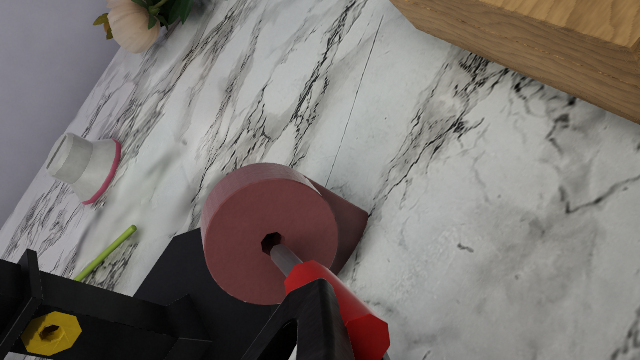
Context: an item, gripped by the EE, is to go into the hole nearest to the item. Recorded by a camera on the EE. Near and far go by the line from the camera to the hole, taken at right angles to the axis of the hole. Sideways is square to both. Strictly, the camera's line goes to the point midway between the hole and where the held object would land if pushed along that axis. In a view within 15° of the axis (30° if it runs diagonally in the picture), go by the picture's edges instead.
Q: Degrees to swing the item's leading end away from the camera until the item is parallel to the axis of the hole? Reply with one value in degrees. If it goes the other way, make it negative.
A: -2
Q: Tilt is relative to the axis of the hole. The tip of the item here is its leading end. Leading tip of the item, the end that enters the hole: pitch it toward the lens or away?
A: Toward the lens
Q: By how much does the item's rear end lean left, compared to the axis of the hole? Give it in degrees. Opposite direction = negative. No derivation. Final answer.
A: -7
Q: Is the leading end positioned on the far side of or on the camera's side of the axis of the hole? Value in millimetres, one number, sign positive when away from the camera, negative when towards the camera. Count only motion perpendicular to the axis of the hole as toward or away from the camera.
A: -0.5
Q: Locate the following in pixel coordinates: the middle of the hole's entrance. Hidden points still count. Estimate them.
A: x=273, y=244
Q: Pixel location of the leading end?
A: x=275, y=249
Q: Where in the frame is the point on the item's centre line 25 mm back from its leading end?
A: x=296, y=271
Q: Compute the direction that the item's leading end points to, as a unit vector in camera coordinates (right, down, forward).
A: [-0.36, -0.19, 0.92]
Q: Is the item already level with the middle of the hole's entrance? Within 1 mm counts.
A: no
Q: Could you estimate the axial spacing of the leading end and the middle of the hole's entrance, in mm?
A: 6.0
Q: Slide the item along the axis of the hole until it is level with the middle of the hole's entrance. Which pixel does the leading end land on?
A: x=273, y=243
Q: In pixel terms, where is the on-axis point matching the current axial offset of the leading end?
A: x=276, y=250
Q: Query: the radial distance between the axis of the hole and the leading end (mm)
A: 0.5
